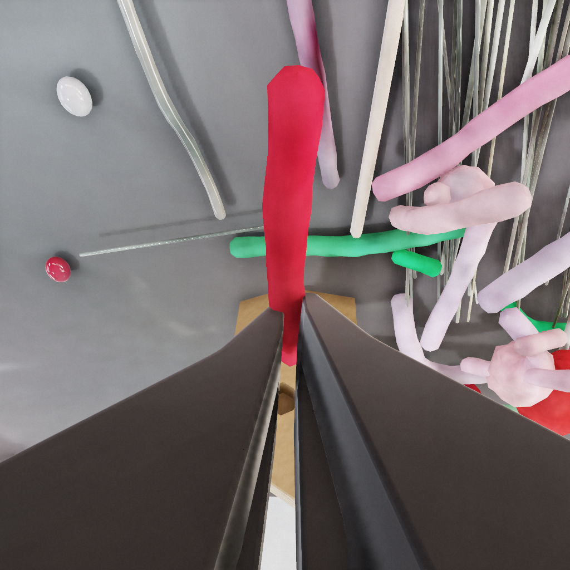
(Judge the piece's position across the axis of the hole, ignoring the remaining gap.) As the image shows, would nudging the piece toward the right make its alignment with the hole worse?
Yes
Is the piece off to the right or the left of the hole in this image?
The right
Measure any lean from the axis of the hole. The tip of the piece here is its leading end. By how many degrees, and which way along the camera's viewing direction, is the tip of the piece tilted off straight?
4° toward the camera
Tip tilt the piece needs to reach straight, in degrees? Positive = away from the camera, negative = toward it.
+4°
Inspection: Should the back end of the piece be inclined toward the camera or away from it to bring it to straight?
The back end should be inclined 4° toward the camera.
